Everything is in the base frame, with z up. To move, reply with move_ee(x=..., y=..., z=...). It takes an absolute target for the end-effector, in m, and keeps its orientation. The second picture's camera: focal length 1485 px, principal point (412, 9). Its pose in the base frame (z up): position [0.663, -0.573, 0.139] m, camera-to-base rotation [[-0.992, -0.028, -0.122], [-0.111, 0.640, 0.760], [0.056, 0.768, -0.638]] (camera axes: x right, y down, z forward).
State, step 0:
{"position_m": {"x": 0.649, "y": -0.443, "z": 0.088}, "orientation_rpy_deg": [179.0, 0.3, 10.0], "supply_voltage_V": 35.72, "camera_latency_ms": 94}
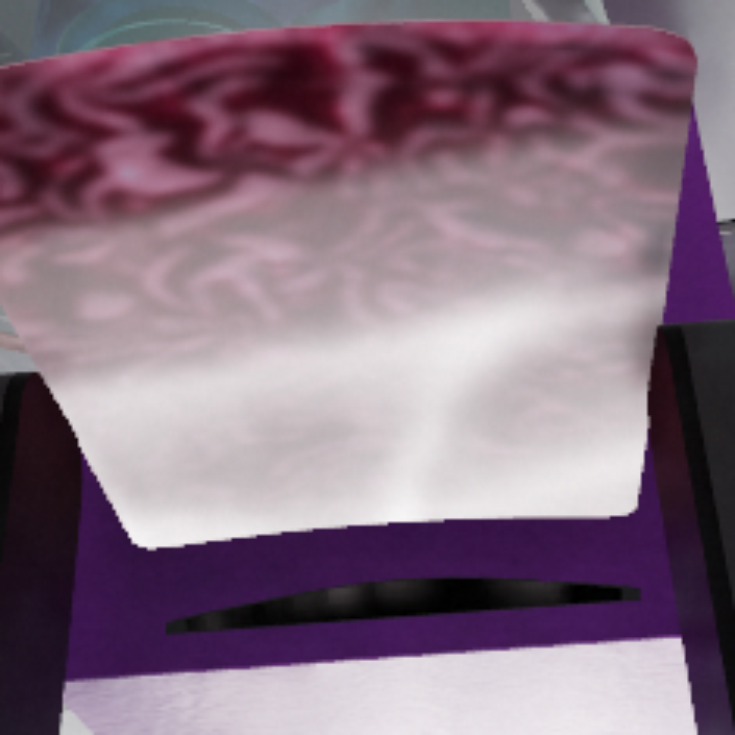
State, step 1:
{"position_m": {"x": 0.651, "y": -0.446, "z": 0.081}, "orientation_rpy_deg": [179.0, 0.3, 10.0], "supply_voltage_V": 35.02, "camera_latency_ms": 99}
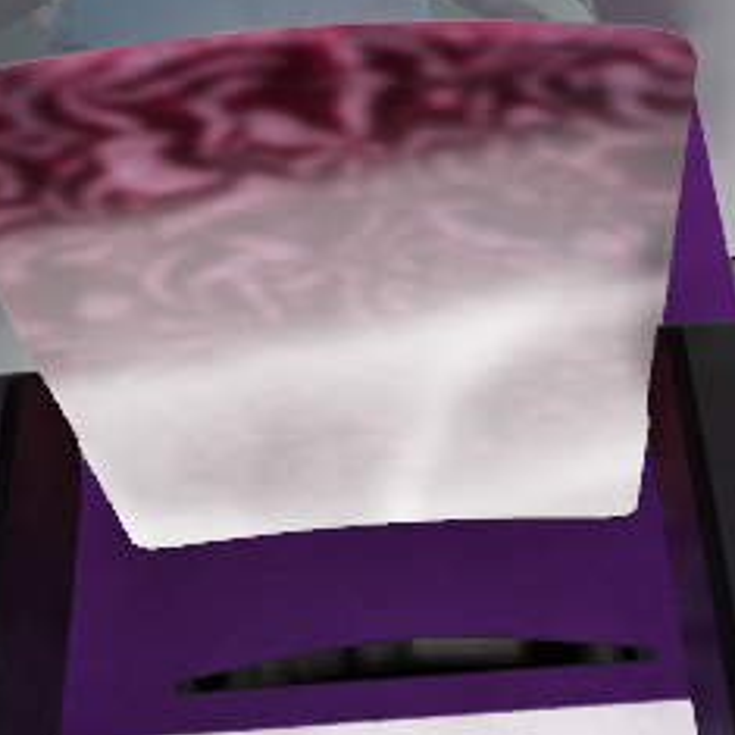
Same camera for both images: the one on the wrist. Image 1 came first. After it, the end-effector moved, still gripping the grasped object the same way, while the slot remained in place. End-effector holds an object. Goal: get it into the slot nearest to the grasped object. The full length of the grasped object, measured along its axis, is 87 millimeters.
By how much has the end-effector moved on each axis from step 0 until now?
{"x": 0.002, "y": -0.003, "z": -0.007}
